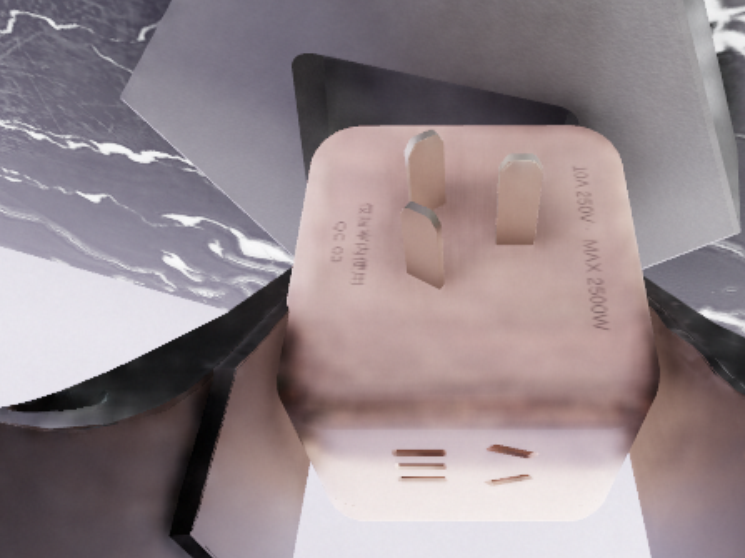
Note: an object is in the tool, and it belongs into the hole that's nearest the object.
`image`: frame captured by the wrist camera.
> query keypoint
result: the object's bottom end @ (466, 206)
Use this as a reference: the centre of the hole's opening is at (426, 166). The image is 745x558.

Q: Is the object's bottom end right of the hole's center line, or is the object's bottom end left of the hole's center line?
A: right

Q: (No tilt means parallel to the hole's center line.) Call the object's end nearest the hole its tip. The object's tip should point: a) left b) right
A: b

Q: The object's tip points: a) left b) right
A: a

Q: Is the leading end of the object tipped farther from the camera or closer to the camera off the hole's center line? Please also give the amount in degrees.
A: farther, 5.8°

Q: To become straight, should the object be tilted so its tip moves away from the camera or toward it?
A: It should be tilted so its tip moves toward the camera.

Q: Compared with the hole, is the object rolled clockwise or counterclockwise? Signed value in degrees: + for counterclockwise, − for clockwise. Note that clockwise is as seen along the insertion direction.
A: 6.8

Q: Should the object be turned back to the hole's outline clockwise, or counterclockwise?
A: clockwise
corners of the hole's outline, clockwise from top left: (289, 48), (584, 111), (529, 255), (309, 206)
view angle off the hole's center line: 55.4°
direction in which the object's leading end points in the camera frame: [0.00, -0.76, 0.64]
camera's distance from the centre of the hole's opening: 16.5 cm
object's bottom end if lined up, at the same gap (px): (418, 197)
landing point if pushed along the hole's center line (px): (473, 175)
